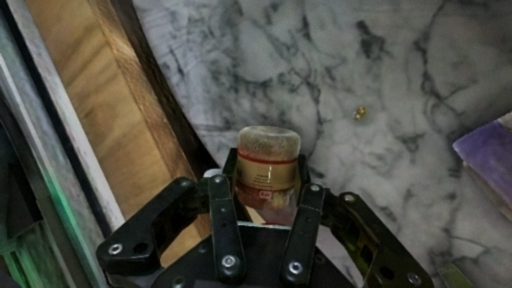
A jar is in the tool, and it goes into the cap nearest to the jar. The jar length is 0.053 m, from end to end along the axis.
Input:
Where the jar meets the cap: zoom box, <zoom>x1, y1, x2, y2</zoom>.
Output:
<zoom>180, 108, 360, 288</zoom>
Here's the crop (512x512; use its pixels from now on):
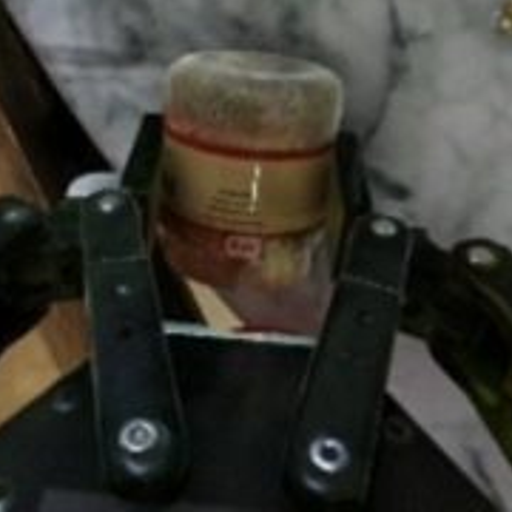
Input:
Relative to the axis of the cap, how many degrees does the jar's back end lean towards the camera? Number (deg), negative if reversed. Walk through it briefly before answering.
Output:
If it were straight, the jar would be seen about 67° from end-on
It's seen about 63° from end-on
Its back end leans 67 - 63 = 4° towards the camera, so its leading end points away from the camera
Final answer: 4
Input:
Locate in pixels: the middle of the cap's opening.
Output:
(273, 364)
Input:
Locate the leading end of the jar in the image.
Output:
(236, 254)
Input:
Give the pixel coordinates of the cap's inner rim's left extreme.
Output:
(203, 353)
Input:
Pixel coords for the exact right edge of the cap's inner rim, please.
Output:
(344, 376)
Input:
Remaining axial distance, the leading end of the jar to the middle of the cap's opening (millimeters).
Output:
32.9 mm
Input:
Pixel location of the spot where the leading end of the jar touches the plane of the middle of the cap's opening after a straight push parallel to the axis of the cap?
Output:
(223, 363)
